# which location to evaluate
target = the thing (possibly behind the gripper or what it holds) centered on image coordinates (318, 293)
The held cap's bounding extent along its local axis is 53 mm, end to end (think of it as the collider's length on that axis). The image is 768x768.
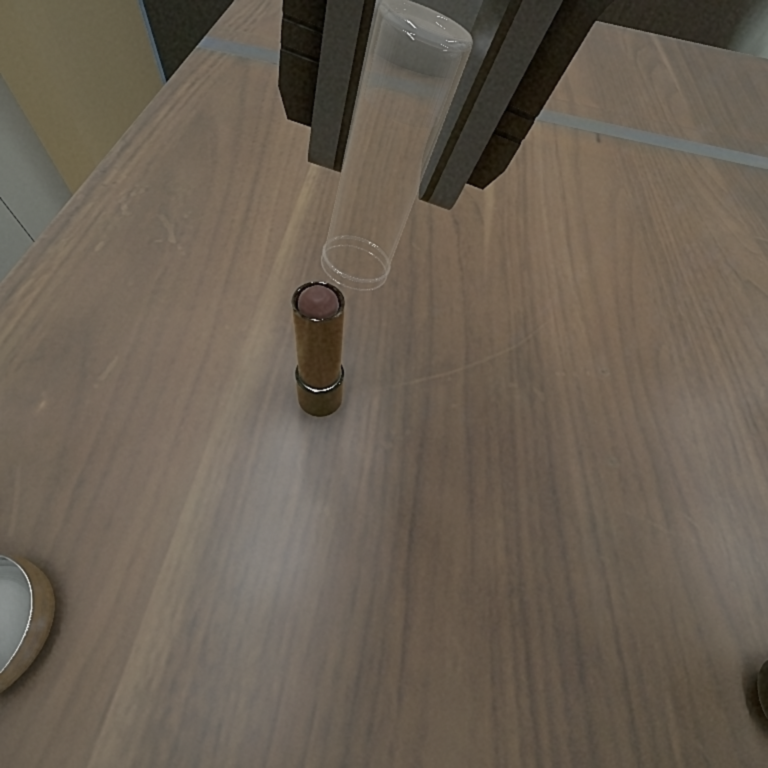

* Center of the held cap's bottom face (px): (354, 267)
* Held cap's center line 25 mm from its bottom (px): (381, 177)
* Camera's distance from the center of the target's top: 11.8 cm
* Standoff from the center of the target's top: 8.1 mm
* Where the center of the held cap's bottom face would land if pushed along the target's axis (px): (352, 288)
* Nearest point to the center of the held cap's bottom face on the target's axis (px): (317, 271)
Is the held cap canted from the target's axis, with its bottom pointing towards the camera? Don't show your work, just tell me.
Yes
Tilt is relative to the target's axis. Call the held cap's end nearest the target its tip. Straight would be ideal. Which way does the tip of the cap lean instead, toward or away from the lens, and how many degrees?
Toward the lens, 7°
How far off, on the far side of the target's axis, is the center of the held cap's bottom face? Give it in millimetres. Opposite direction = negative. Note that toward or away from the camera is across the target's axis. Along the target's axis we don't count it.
2.5
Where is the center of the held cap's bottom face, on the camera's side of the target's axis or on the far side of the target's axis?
Far side
